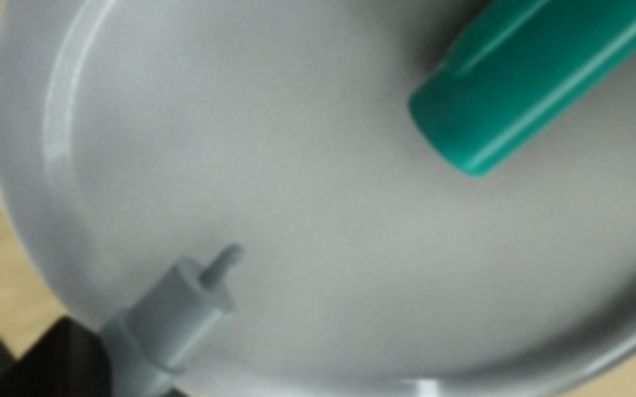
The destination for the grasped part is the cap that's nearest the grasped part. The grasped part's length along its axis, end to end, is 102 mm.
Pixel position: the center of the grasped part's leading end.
x=242, y=246
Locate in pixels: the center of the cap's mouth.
x=445, y=135
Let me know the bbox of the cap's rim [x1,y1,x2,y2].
[410, 98, 479, 172]
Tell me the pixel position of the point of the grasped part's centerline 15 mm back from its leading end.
x=161, y=332
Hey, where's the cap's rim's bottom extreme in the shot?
x=478, y=170
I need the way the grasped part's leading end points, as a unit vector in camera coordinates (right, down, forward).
[0.63, -0.73, -0.26]
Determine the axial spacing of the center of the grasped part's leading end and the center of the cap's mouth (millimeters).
26.6
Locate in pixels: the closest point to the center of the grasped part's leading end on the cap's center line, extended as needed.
x=288, y=271
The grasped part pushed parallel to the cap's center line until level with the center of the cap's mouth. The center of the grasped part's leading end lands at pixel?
x=399, y=106
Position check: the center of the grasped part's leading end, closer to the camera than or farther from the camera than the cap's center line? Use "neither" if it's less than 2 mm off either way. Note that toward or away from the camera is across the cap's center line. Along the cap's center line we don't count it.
closer
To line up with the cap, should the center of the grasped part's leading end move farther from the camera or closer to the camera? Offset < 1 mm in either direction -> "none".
farther
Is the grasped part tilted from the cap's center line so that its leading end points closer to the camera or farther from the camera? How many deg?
10° farther
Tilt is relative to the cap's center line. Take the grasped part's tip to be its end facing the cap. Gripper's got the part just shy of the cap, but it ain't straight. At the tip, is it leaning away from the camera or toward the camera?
Away
